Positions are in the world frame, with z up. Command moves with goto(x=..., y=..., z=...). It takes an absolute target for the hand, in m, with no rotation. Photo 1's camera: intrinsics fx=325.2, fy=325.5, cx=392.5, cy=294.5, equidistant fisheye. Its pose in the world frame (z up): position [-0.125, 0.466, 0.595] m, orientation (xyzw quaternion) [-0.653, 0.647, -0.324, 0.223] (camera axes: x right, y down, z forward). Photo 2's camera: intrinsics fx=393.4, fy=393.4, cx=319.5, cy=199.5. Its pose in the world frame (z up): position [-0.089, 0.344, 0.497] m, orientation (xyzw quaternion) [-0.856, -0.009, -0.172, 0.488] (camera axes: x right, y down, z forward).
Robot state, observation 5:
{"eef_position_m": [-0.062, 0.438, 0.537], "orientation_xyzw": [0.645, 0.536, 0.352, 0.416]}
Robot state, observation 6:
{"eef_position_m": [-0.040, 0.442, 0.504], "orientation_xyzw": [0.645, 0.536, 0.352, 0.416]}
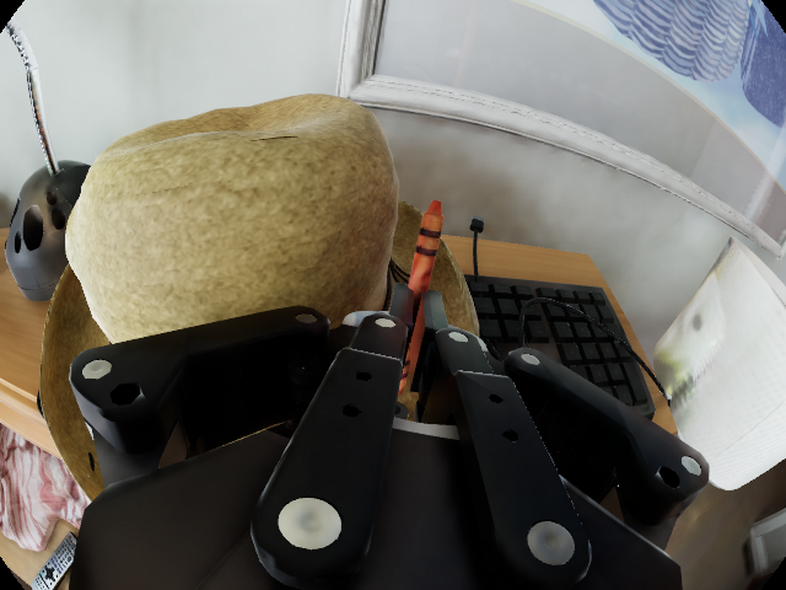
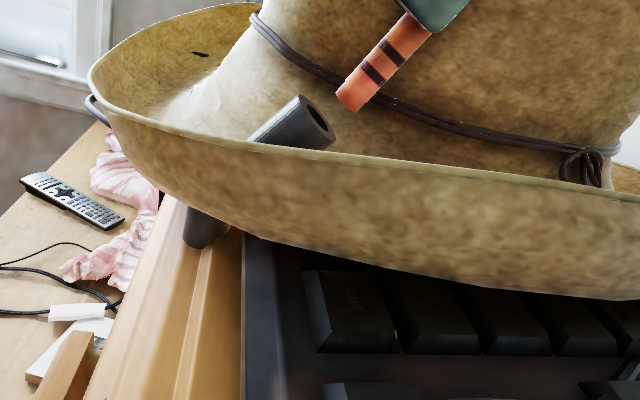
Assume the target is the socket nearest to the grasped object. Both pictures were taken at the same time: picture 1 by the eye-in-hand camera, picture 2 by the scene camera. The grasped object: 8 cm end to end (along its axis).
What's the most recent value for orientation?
[0.645, 0.536, 0.352, 0.416]

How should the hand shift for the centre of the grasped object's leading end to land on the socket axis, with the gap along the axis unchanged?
goto(x=-0.041, y=0.442, z=0.505)
